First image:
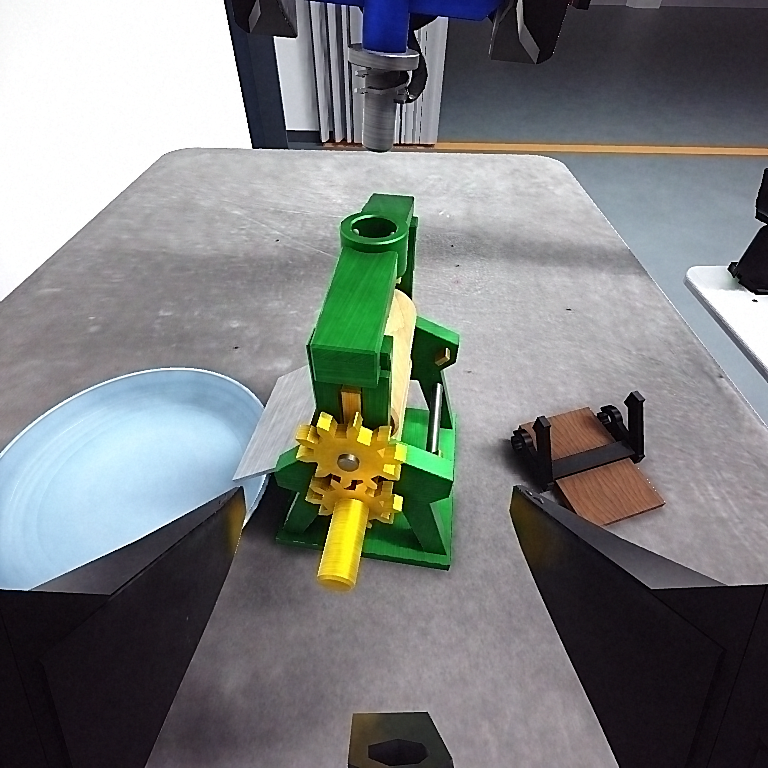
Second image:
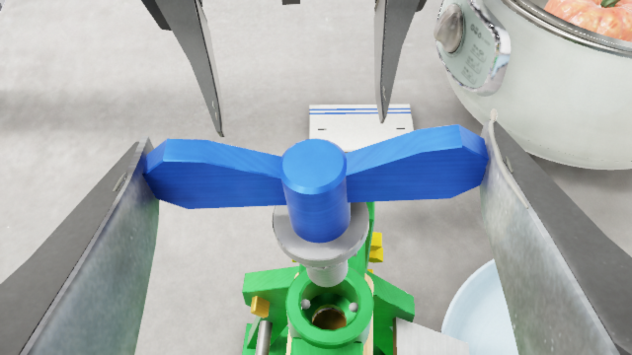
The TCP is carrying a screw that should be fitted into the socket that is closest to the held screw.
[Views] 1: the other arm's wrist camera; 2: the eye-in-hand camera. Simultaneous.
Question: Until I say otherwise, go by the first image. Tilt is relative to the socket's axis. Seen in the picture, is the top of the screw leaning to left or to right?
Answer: right
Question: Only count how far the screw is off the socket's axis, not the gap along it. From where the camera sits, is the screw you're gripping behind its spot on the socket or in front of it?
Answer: Behind
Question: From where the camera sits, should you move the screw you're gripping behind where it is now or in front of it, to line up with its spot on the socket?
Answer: In front
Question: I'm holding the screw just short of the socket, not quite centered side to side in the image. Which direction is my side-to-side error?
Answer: Rightward.
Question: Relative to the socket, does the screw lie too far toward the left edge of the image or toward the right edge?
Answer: It lies too far toward the right edge.
